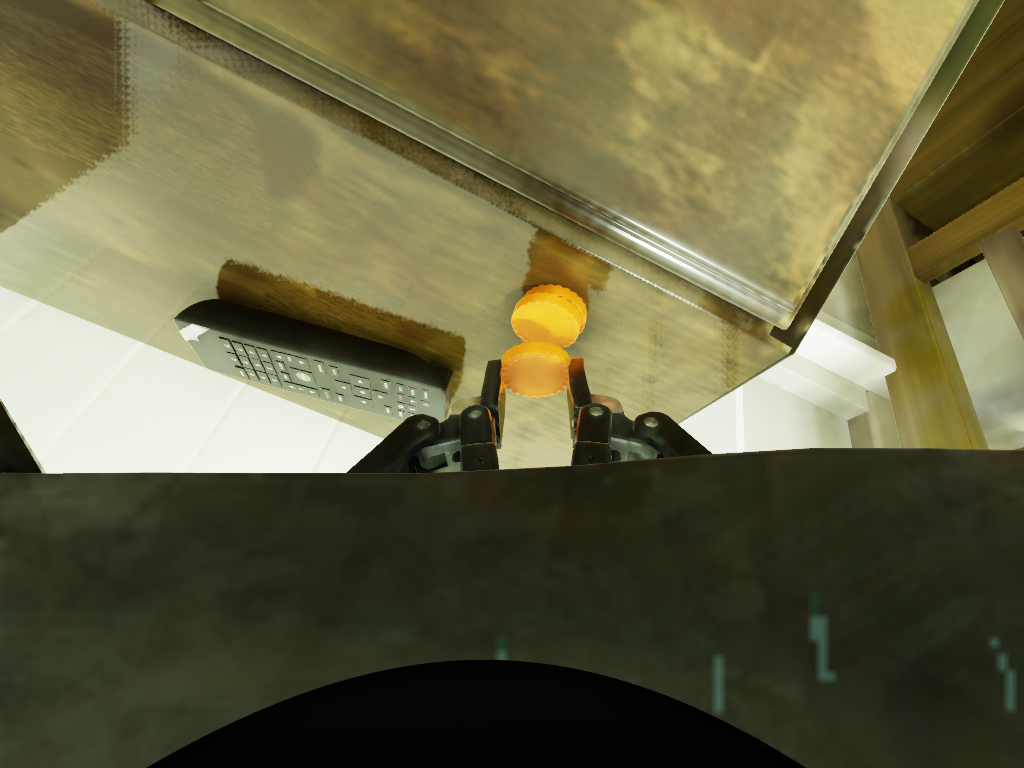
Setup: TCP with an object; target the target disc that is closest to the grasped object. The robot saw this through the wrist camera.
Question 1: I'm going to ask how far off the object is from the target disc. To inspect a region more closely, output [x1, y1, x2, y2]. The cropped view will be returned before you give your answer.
[460, 260, 610, 410]
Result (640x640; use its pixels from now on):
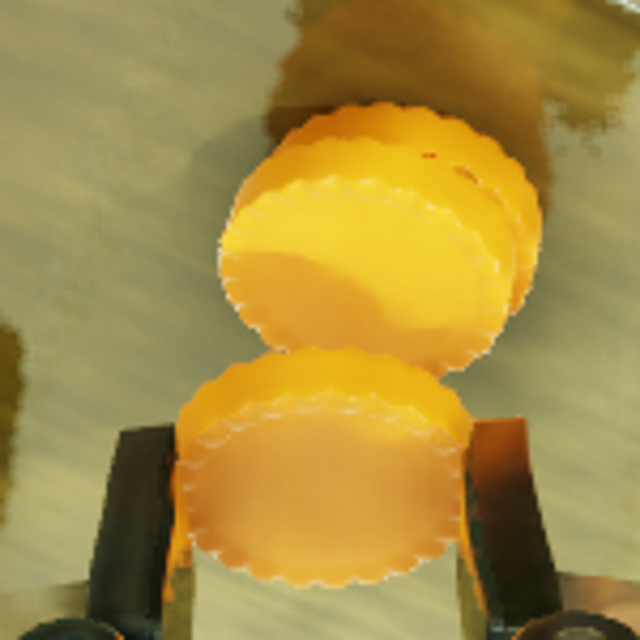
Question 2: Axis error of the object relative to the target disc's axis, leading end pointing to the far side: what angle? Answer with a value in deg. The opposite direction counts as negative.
4
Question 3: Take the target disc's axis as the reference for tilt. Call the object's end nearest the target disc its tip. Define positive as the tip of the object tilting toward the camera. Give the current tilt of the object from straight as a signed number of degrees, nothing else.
-4
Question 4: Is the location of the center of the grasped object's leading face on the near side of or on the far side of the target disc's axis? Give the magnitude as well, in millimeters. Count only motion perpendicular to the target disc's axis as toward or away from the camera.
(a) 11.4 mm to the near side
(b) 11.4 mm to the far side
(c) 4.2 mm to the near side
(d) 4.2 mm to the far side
d
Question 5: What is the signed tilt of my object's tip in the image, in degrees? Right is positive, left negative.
-12°
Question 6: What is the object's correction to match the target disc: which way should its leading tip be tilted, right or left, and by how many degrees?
Right, 12 degrees
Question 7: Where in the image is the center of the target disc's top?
(360, 289)
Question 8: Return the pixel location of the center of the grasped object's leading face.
(323, 447)
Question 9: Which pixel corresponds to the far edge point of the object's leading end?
(300, 538)
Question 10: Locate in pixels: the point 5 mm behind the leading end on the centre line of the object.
(323, 484)
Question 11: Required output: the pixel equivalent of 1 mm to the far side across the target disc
6.2
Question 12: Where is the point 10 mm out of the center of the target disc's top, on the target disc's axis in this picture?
(341, 358)
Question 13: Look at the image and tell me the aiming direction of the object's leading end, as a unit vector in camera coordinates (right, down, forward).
[0.03, -0.79, 0.61]
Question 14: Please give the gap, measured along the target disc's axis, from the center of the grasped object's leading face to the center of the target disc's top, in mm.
18.8 mm
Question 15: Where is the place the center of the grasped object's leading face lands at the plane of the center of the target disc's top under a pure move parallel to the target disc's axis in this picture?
(360, 316)
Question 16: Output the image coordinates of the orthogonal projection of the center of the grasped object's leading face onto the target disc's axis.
(323, 421)
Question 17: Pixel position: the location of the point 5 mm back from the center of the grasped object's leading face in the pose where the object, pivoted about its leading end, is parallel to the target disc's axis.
(313, 484)
